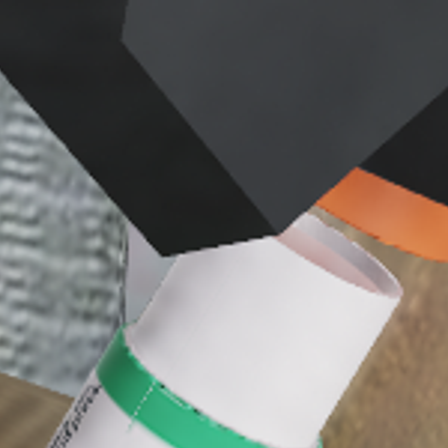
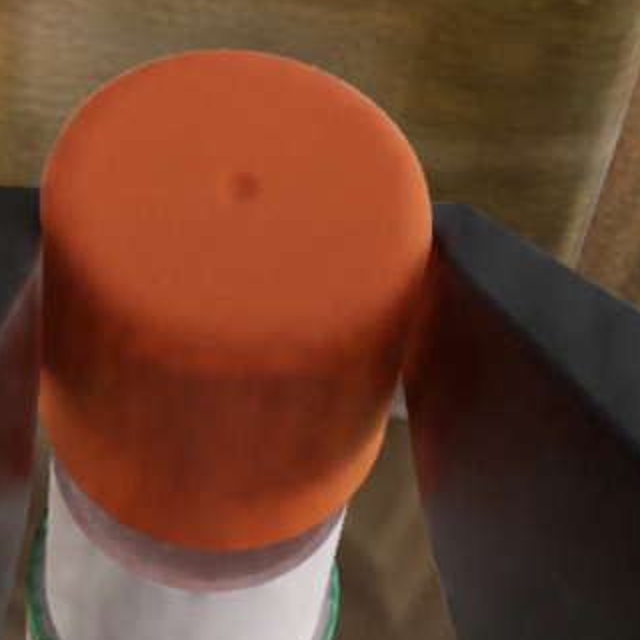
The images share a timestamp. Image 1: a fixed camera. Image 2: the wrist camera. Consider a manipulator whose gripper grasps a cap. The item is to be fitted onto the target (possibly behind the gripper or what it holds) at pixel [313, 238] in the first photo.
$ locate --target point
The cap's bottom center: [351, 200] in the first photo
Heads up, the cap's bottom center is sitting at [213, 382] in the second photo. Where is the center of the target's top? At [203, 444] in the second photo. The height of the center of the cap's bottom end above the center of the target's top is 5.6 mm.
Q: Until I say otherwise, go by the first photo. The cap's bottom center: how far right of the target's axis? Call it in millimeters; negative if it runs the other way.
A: 1.4

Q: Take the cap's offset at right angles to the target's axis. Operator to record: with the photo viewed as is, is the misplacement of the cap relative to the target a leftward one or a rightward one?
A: Rightward

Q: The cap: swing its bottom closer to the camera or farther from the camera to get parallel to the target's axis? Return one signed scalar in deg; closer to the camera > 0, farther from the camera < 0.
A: 0

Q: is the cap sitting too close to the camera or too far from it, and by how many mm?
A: too far from the camera, 0.8 mm

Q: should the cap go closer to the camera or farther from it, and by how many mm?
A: closer to the camera, 0.8 mm

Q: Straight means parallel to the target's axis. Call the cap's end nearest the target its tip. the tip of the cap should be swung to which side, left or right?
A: left

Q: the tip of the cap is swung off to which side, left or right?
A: right

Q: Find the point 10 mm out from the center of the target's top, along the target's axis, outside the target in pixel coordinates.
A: [360, 160]

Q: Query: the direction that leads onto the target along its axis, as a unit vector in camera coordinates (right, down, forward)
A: [-0.52, 0.85, 0.08]

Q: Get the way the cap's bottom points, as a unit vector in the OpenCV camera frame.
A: [-0.48, 0.87, 0.08]

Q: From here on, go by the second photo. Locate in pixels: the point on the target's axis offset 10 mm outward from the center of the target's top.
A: [215, 365]

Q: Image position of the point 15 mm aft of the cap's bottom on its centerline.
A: [228, 259]

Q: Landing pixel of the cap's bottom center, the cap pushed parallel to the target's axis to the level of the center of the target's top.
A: [206, 425]

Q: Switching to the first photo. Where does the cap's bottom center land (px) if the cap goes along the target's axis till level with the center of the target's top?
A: [325, 244]

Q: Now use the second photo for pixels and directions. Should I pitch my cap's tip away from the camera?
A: No.

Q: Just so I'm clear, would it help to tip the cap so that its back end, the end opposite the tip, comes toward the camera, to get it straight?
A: No
